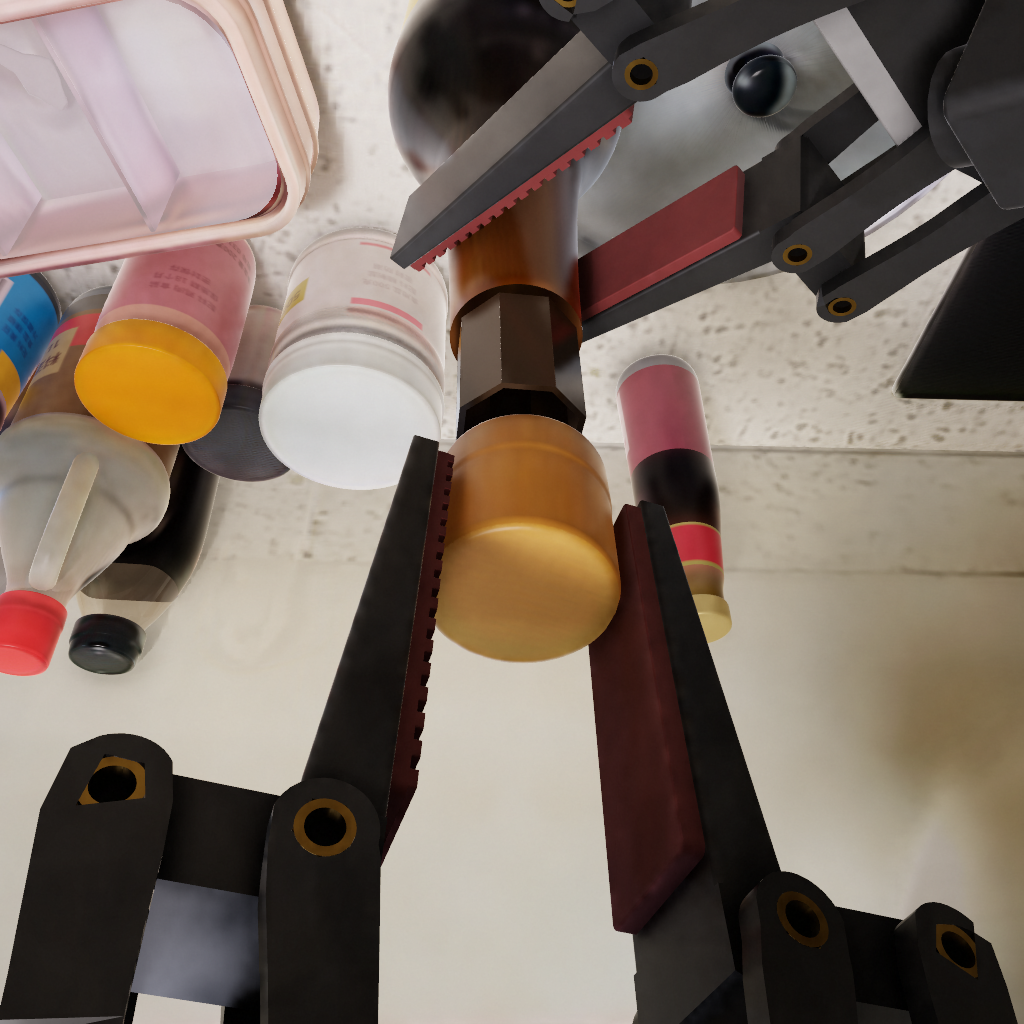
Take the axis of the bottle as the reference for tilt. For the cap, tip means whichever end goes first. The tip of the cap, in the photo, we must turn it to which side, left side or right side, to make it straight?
left
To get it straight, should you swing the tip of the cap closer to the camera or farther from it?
closer
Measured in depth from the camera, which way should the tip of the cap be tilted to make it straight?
Toward the camera
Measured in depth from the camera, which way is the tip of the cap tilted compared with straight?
Away from the camera
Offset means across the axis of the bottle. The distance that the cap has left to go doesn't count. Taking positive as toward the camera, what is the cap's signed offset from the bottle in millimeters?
+2.0 mm
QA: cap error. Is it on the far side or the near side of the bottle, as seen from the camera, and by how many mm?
Near side, 2.0 mm
